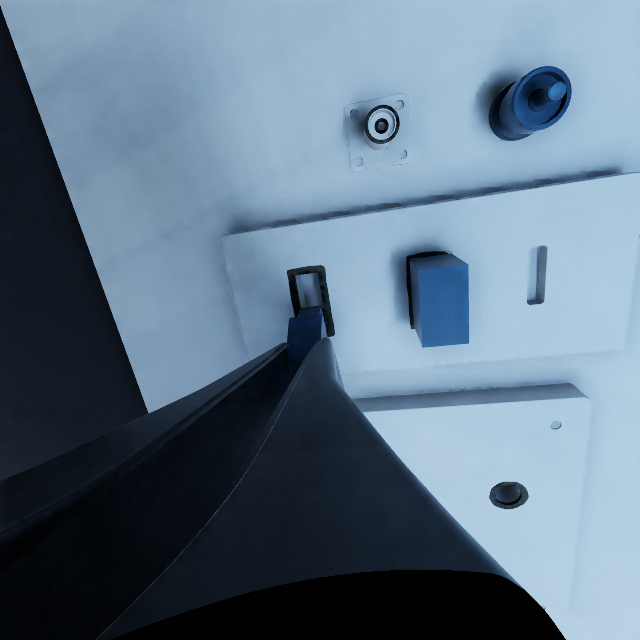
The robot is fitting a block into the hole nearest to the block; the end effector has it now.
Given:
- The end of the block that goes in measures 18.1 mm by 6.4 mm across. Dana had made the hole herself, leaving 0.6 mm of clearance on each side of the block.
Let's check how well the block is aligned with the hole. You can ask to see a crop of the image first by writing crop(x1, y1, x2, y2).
crop(210, 220, 410, 420)
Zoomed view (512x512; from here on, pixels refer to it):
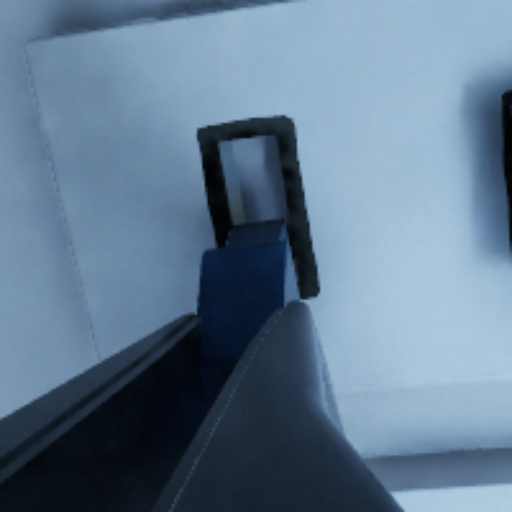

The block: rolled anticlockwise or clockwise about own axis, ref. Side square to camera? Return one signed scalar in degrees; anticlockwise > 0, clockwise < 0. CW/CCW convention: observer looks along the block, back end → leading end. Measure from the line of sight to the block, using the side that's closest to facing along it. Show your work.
Across its leading end, its midline runs from (246, 293) to (297, 286)
Square to the camera, that would run from (246, 284) to (297, 295)
So it's rolled about 22° anticlockwise
Final answer: +22

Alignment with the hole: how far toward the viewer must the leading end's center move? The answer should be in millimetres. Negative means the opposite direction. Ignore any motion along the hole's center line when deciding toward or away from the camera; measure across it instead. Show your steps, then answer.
Leading end at (272, 289), hole at (258, 214)
Gap along the axis ≈ 3.4 mm
Pushed straight in, it lands at (275, 279)
Its miss has a component of 55.8 px away from the viewer
Scale that way ≈ 7.53 px/mm
Offset = 55.8 / 7.53 = 7.4 mm
Final answer: +7.4

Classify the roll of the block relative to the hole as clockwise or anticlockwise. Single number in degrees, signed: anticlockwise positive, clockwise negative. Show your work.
Across its leading end, its midline runs from (246, 293) to (297, 286)
Matched to the hole, that would run from (246, 292) to (297, 287)
So it's rolled about 1° anticlockwise
Final answer: +1

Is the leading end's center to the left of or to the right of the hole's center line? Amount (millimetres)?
right, 4.7 mm

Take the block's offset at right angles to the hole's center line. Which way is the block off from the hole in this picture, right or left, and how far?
Right, 4.7 mm

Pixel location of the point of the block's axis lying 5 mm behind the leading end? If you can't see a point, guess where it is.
(268, 308)

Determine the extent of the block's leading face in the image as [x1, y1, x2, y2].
[231, 218, 310, 356]

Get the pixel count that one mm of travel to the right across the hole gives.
8.1

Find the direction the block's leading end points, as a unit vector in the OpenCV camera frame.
[0.09, -0.41, 0.91]

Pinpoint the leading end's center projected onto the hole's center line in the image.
(255, 222)
